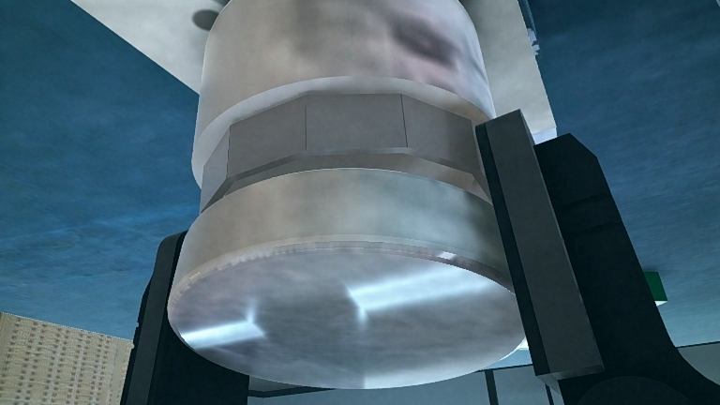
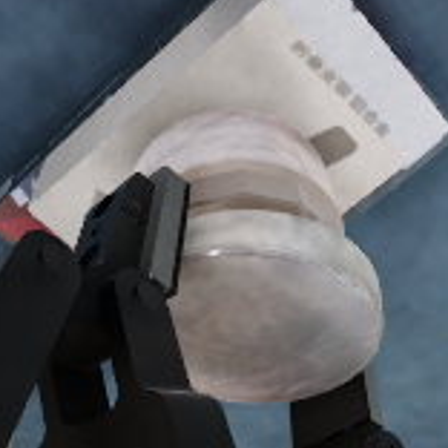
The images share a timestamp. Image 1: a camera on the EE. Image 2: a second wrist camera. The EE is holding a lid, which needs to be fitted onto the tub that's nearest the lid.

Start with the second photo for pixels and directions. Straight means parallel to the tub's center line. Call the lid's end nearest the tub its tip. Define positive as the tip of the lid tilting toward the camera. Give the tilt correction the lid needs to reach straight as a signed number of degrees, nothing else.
-5.0
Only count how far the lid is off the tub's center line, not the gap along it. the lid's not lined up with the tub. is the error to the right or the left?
to the right
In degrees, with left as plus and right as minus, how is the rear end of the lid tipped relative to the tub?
+8.4°
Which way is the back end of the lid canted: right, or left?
It's canted left.
